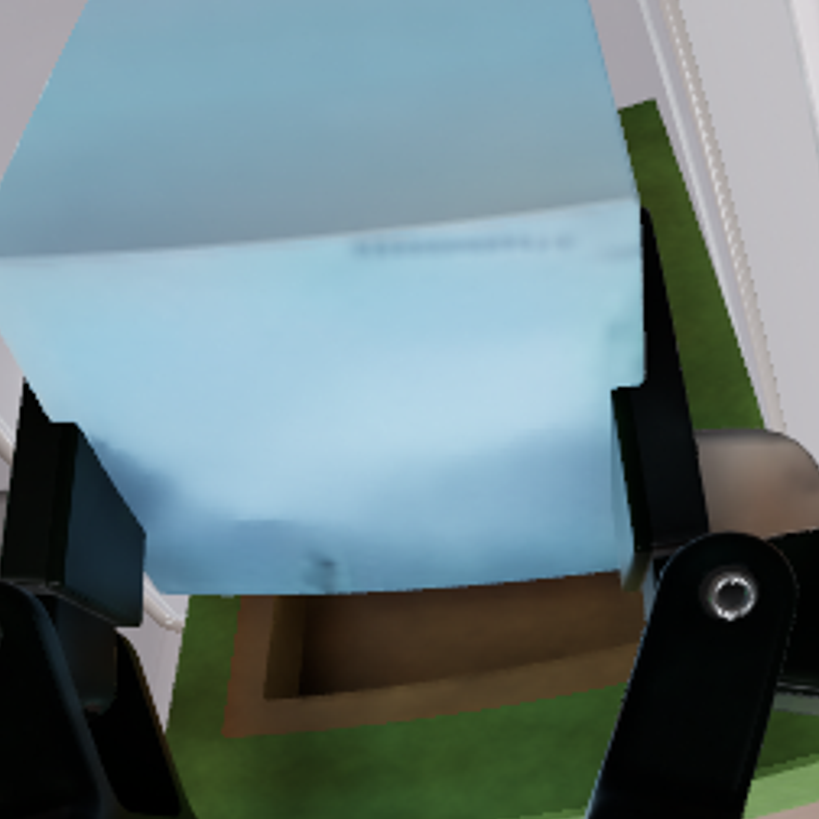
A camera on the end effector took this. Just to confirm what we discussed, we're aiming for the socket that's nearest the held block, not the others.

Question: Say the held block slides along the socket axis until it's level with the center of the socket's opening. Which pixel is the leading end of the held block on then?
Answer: (466, 529)
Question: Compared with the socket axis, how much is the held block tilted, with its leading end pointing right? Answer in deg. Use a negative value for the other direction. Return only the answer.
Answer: -8
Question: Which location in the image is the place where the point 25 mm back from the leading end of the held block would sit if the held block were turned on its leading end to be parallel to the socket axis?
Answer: (335, 278)
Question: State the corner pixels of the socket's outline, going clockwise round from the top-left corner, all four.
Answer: (295, 410), (618, 334), (676, 632), (262, 700)
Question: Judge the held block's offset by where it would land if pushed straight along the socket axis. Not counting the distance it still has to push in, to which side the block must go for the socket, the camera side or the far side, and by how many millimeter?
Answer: To the far side, 4.2 mm.
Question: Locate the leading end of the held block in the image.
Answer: (399, 404)
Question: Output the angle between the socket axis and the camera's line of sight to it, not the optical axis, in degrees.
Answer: 39
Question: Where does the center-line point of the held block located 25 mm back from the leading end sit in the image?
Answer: (368, 281)
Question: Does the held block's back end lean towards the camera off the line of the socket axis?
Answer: Yes
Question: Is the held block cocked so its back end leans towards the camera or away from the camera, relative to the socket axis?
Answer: Towards
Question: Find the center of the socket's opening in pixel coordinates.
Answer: (457, 511)
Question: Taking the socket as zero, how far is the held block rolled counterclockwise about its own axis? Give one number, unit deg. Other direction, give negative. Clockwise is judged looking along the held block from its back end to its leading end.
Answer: -1
